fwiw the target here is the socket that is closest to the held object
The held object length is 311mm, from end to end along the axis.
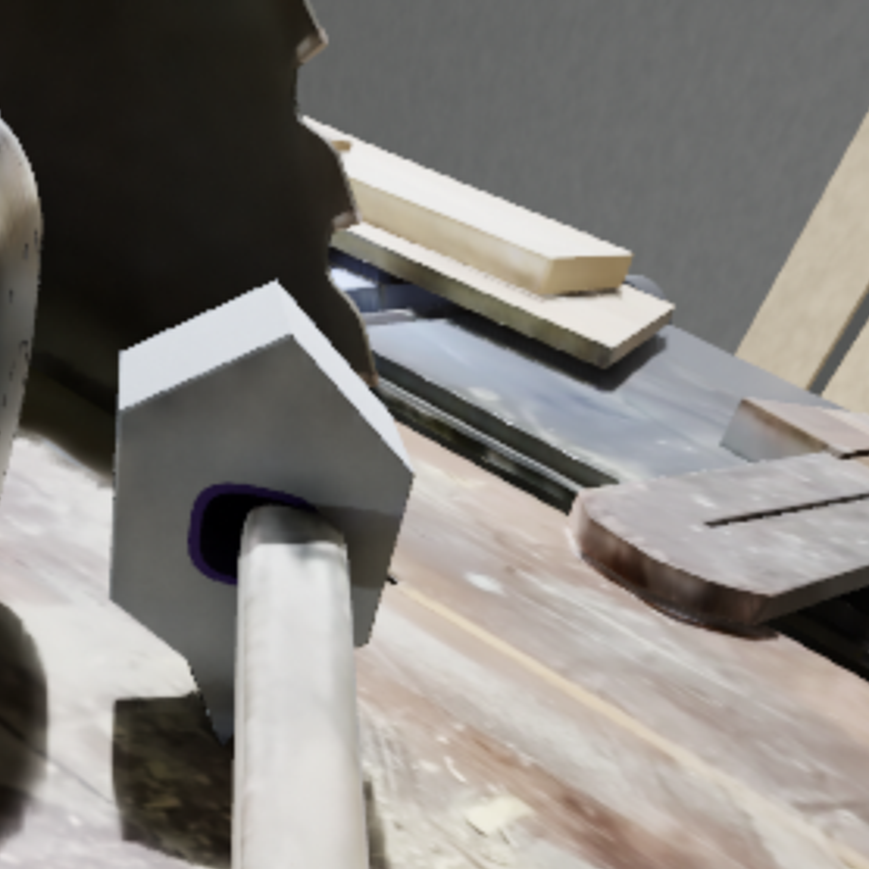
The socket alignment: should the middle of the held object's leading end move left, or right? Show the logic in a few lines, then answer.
Leading end at [292, 541], socket at [256, 540]
Gap along the axis ≈ 2.3 mm
Pushed straight in, it lands at [291, 537]
Its miss has a component of 34.7 px right
Scale that way ≈ 4.03 px/mm
Offset = 34.7 / 4.03 = 8.6 mm
Final answer: left
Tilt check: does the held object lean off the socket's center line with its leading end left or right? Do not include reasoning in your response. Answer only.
right
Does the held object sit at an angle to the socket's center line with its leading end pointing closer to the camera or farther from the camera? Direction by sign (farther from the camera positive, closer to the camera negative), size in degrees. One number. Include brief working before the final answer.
Leading end at [292, 541]
50 mm back along its center line: [297, 675]
If it were straight, that would be at [313, 645]
The difference has a component of 27.6 px farther from the camera
At about 4.46 px/mm, that's 27.6 / 4.46 = 6.2 mm
Its back end leans asin(6.2 / 50) = 7° that way, so its leading end points closer to the camera
Final answer: -7
